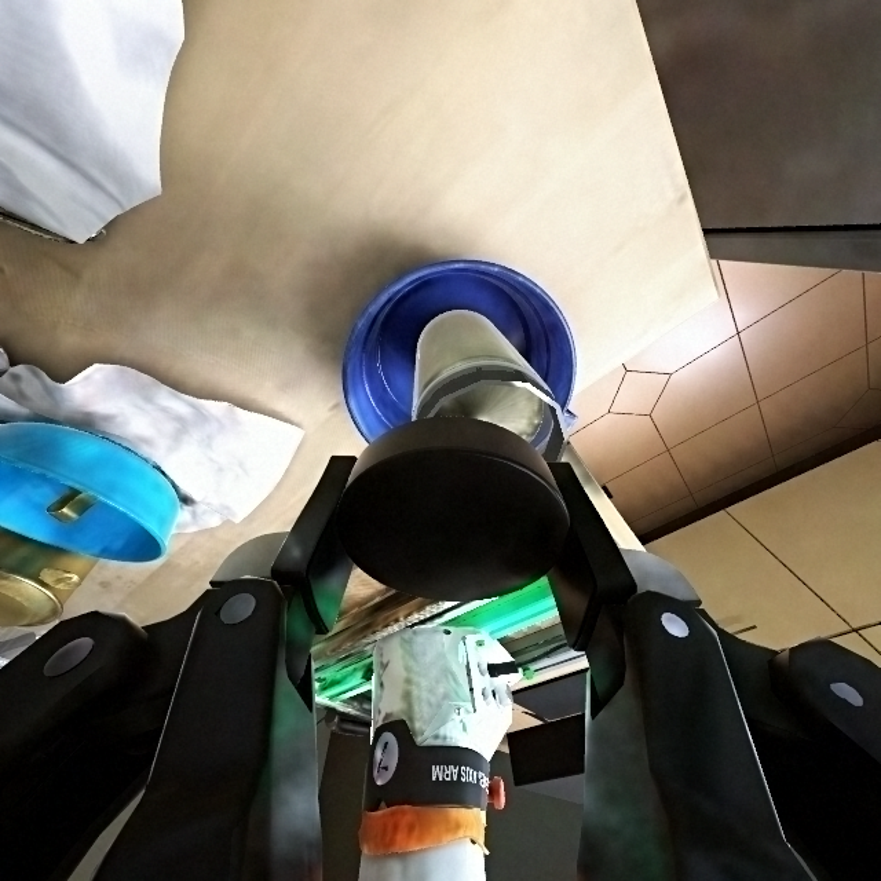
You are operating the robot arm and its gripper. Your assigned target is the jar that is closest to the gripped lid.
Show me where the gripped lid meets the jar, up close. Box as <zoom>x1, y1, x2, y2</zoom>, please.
<zoom>260, 220, 700, 660</zoom>
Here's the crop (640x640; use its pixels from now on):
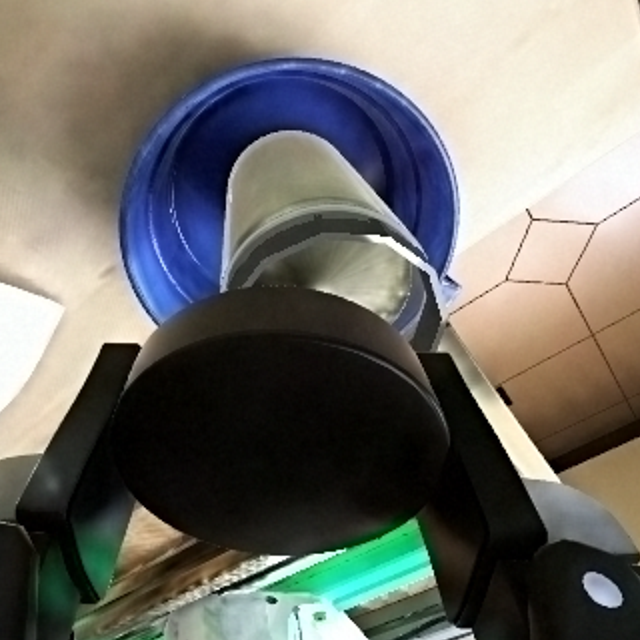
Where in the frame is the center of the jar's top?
x=335, y=336
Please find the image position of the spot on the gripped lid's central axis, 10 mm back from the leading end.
x=277, y=453
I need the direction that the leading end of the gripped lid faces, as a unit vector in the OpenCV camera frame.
[0.02, -0.55, 0.84]
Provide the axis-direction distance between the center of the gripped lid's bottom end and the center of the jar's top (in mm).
17.0
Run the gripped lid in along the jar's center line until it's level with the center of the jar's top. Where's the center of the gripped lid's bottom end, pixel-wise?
x=272, y=351
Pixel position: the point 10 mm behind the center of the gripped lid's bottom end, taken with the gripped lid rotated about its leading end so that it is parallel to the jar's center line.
x=281, y=454
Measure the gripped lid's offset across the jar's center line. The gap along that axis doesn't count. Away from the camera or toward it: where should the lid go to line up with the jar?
Toward it
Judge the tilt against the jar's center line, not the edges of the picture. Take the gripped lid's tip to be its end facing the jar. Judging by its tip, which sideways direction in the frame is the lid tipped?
Right
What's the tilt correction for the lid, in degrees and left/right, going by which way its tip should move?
3° left
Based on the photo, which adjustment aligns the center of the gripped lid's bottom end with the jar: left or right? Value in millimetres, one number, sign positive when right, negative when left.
13.3
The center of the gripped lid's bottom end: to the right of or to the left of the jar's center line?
left
